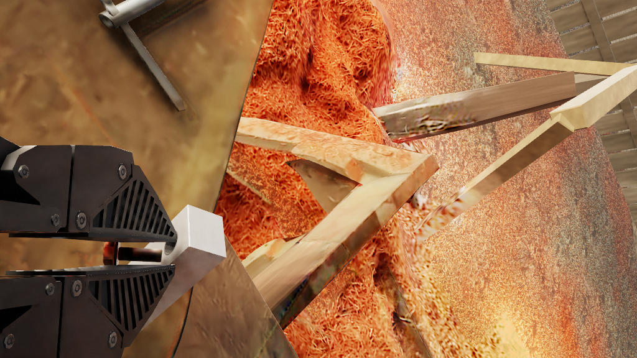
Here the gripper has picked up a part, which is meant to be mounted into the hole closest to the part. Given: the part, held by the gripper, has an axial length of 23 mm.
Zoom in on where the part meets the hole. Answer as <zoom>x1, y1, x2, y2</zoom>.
<zoom>90, 210, 200, 320</zoom>
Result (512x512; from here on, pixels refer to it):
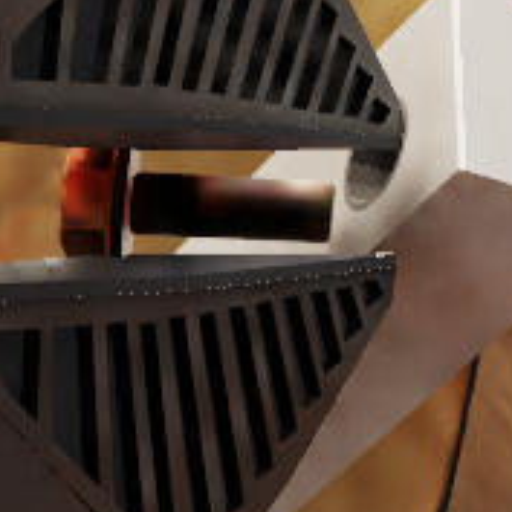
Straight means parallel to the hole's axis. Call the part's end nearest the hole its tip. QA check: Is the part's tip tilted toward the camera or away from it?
The tip is tilted 25° toward the camera.
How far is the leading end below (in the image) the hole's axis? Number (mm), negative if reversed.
6
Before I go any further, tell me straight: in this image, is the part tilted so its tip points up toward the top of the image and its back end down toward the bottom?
Yes
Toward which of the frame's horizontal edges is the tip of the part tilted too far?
Toward the top edge
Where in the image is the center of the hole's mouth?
[375, 153]
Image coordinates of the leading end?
[333, 212]
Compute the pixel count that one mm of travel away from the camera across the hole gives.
4.7
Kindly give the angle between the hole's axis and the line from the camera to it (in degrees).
65°
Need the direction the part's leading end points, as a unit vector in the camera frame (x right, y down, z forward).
[0.95, 0.07, 0.29]
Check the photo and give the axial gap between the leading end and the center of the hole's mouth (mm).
3 mm
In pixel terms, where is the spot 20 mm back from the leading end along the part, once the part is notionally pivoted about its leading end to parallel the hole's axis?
[124, 155]
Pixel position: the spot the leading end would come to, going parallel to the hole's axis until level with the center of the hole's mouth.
[358, 219]
